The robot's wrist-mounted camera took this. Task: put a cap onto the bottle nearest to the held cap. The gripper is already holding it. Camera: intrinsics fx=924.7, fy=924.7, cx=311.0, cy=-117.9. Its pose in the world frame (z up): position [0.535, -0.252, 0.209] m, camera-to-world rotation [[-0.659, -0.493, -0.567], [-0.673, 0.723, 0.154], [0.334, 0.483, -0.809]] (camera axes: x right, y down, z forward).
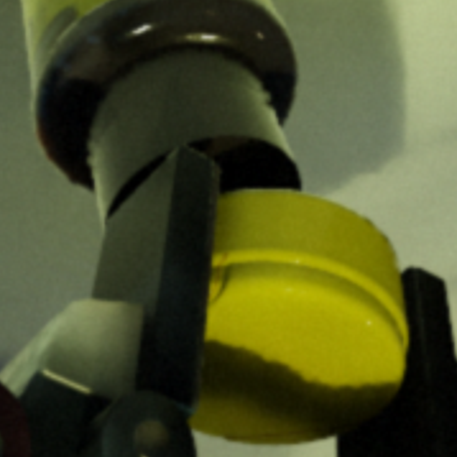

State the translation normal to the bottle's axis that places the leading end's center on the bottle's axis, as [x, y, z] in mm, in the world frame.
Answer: [7.9, 2.7, 0.0]

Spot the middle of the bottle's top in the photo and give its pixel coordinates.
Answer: (206, 212)

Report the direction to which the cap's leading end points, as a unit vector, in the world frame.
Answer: [-0.24, -0.25, -0.94]

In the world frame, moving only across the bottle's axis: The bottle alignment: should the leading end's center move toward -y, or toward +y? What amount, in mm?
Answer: 2.7 mm +y

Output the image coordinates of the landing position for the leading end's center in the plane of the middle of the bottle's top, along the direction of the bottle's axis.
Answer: (250, 215)

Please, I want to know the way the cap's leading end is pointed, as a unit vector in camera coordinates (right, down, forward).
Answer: [0.02, -0.52, 0.86]

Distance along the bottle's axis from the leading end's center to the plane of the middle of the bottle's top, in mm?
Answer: 12.2 mm

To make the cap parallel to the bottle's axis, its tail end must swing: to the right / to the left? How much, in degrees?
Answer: 20 degrees right

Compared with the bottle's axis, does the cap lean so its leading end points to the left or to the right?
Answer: Right

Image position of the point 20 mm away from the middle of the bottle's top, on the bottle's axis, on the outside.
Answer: (239, 318)

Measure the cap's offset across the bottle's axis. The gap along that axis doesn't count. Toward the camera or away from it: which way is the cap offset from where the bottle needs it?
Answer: Away

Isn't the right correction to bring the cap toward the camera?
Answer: Yes

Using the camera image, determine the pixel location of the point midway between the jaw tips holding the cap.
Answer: (281, 243)

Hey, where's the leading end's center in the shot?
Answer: (272, 275)
